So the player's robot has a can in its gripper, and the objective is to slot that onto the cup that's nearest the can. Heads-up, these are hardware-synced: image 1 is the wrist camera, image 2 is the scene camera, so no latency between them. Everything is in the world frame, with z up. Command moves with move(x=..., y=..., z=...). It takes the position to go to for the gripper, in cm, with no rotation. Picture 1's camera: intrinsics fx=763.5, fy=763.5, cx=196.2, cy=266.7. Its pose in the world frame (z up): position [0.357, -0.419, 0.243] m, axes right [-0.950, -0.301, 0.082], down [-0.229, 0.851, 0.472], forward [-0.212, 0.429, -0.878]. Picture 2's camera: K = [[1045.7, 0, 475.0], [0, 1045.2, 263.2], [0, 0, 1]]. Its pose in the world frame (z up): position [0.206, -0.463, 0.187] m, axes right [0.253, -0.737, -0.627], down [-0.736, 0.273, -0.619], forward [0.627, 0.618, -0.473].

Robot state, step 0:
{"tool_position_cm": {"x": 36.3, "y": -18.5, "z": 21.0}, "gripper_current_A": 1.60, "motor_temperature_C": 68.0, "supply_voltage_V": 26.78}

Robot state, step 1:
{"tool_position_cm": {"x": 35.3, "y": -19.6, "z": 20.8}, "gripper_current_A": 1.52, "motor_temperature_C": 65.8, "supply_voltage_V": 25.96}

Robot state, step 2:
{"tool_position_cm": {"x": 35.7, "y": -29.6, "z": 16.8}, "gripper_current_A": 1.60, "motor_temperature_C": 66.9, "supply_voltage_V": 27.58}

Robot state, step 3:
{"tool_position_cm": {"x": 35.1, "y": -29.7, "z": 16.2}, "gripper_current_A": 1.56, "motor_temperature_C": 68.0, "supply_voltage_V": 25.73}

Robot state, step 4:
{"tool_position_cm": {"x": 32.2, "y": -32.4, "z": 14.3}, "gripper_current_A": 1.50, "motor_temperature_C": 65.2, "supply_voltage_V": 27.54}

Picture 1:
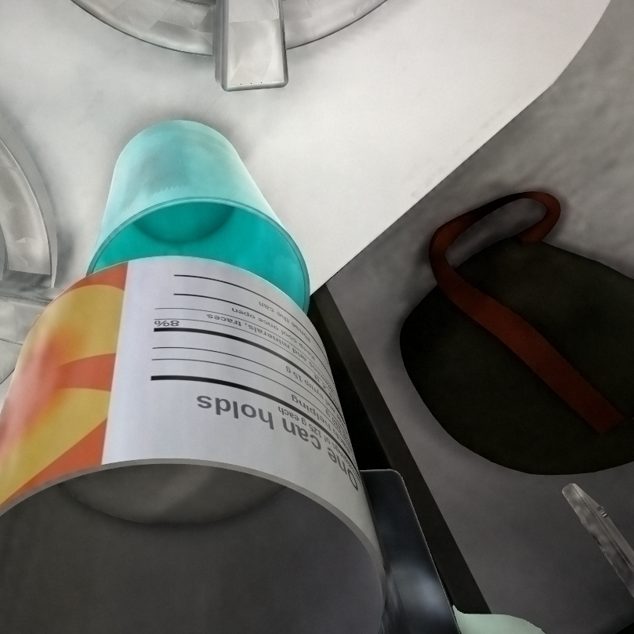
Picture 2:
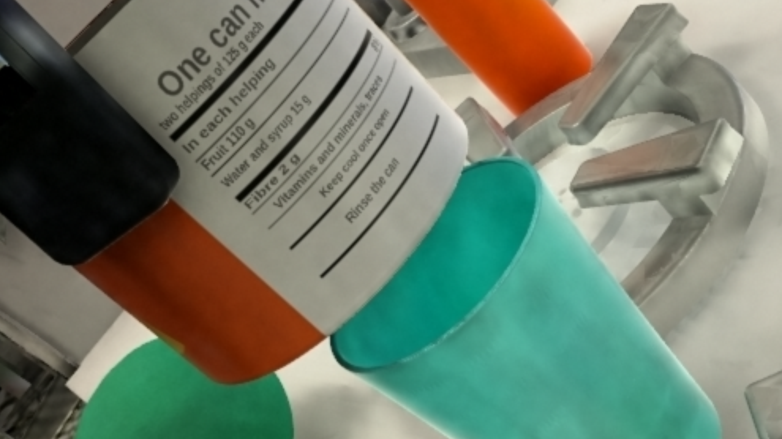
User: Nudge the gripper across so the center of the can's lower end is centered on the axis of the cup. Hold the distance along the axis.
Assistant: move(x=32.1, y=-34.0, z=14.3)
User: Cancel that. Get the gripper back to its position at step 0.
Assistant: move(x=36.3, y=-18.5, z=21.0)
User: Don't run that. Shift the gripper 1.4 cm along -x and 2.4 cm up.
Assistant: move(x=30.8, y=-32.4, z=16.7)
